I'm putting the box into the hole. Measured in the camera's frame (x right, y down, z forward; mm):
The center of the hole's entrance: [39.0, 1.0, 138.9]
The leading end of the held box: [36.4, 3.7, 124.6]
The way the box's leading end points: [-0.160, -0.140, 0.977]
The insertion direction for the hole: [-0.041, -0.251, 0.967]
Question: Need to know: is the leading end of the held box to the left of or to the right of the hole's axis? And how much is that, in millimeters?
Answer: 3 mm left
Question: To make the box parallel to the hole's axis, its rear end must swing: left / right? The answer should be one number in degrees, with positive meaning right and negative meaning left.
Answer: -7
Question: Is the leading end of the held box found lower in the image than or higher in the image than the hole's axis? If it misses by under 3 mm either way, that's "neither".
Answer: neither
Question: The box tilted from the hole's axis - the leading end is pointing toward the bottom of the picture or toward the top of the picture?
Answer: Down
